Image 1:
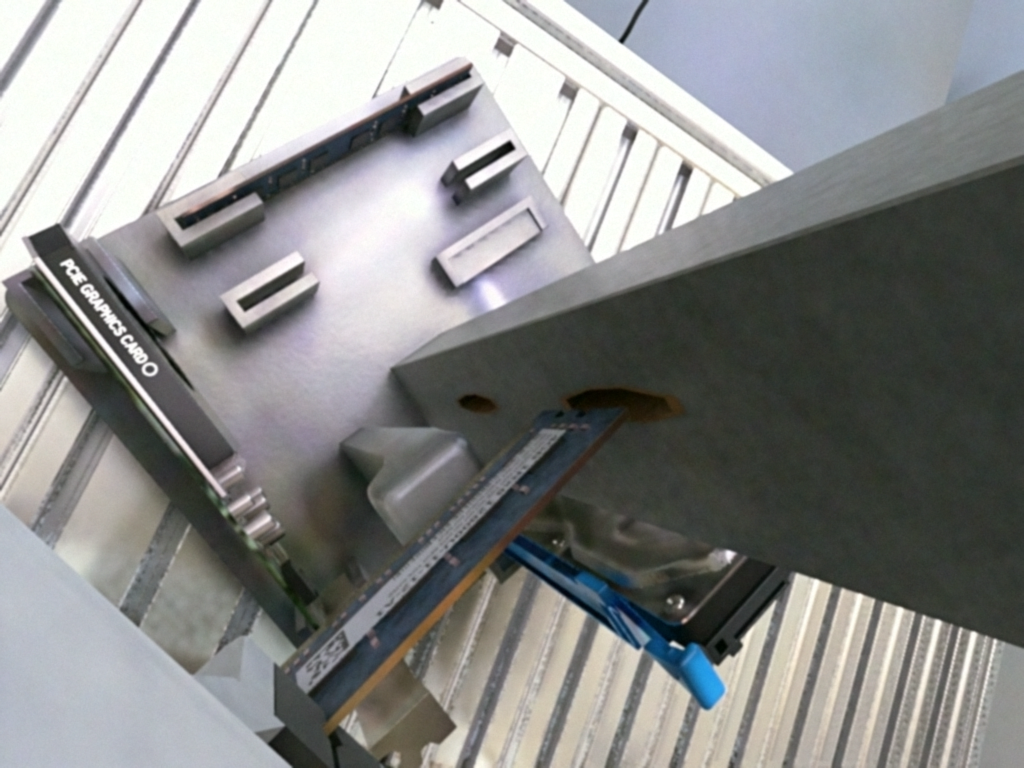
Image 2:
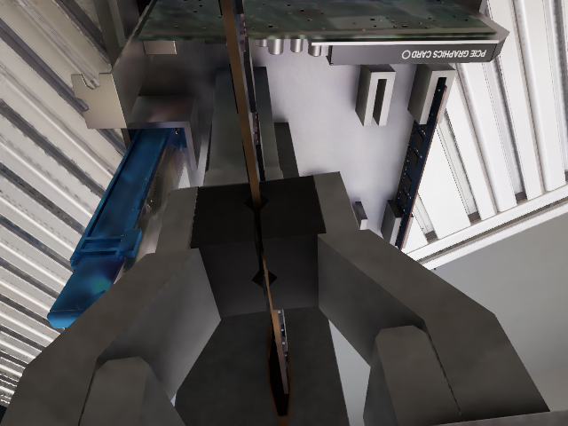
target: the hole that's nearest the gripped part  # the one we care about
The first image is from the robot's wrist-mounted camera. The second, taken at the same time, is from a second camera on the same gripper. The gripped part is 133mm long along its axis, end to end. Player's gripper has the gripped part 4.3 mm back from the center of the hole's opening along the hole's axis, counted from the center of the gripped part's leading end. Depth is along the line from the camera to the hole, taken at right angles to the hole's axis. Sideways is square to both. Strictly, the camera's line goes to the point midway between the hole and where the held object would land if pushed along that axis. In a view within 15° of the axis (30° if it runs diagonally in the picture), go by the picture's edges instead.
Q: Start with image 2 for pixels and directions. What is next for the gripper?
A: Swing the gripped part's tail end 5° to the right and 3° further from the camera, pivoting on its leading end. Move the gripped part 3.1 mm nearer to the camera. Then slide it straight in.
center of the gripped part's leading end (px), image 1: [581, 411]
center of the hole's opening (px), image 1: [611, 404]
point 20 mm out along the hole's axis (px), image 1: [527, 473]
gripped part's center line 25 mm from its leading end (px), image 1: [483, 510]
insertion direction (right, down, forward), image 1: [0.76, -0.57, 0.31]
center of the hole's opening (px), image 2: [279, 363]
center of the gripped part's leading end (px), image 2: [282, 347]
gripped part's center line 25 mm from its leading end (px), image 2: [276, 302]
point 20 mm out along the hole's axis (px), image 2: [279, 327]
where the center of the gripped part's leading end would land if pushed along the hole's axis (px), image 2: [282, 354]
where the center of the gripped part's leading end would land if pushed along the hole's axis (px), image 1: [598, 398]
